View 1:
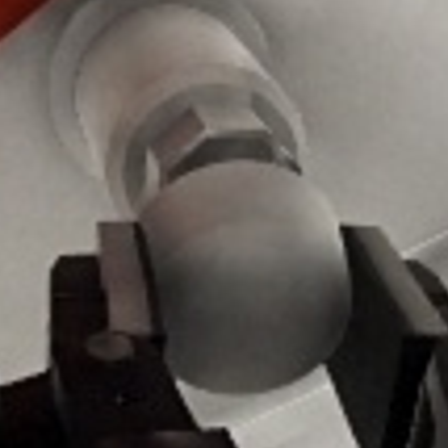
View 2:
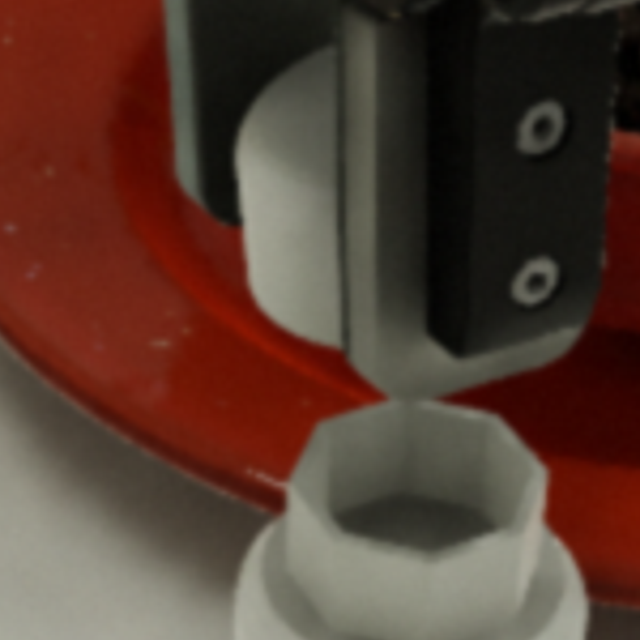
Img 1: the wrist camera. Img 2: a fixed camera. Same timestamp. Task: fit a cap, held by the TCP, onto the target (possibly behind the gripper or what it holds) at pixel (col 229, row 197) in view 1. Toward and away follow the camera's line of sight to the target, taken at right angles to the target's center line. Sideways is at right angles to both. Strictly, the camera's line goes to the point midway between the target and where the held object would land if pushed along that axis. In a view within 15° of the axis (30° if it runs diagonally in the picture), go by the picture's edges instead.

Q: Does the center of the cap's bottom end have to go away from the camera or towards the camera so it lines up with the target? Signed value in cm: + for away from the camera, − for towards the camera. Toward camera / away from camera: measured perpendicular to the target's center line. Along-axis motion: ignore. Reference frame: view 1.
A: 0.34
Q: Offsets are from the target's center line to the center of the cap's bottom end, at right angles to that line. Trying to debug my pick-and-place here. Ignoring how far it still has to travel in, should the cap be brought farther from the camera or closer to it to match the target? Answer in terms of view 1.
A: Farther
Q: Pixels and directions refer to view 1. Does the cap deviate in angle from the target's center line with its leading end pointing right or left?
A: right
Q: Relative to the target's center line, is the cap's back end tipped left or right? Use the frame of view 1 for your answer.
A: left
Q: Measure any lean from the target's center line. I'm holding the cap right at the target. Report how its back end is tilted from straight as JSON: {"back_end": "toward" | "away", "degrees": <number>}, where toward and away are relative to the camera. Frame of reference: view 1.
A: {"back_end": "away", "degrees": 6}
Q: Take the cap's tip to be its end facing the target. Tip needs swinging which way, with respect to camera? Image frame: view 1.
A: Away from the camera.
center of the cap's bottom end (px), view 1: (234, 256)
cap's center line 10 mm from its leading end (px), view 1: (244, 296)
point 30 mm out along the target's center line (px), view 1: (275, 276)
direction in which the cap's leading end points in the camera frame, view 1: [0.04, -0.53, 0.85]
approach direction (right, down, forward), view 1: [-0.03, -0.39, 0.92]
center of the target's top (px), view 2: (418, 475)
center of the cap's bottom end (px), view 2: (412, 246)
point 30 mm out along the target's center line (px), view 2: (433, 230)
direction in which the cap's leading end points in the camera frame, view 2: [0.22, 0.73, 0.65]
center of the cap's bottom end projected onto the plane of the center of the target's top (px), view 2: (401, 445)
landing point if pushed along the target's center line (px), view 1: (200, 193)
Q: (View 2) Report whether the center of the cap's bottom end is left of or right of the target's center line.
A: left
